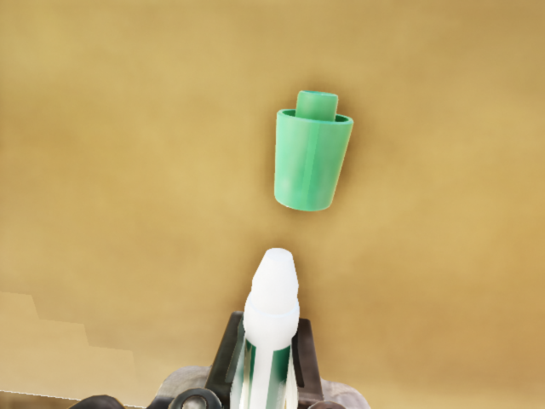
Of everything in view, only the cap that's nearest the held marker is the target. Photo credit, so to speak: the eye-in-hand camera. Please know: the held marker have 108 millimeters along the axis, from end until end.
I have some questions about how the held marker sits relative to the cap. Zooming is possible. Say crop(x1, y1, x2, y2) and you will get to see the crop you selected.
crop(180, 140, 430, 390)
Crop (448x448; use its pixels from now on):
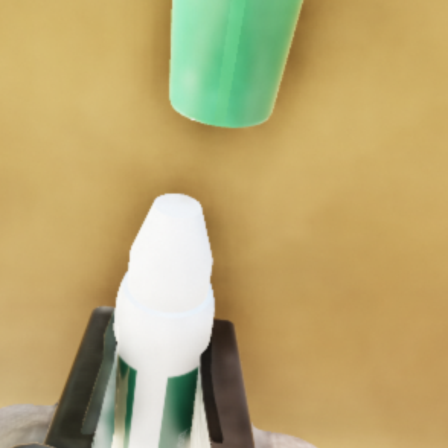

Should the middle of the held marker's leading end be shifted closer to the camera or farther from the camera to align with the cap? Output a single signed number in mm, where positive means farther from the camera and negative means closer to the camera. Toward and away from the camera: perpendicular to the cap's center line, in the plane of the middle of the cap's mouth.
2.5

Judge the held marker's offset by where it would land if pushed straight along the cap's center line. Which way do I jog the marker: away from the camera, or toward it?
away

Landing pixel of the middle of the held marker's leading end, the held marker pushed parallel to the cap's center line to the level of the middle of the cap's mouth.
(190, 107)

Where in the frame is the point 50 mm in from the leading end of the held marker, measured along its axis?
(150, 422)

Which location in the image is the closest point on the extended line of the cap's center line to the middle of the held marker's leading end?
(205, 201)

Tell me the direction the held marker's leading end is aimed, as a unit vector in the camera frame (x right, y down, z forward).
[0.10, -0.93, -0.35]

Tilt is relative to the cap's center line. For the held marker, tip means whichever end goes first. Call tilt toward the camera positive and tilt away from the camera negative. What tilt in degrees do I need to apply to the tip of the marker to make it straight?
+4°

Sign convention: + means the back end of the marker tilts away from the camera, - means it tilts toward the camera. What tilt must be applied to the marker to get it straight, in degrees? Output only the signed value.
+4

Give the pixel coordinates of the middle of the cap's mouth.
(220, 105)

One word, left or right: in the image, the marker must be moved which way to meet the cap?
right

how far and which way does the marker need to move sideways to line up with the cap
4.6 mm right

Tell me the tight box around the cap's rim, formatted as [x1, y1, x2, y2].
[174, 88, 266, 125]

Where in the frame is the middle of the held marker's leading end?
(177, 205)

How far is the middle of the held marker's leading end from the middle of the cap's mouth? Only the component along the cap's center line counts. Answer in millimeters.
18.0 mm
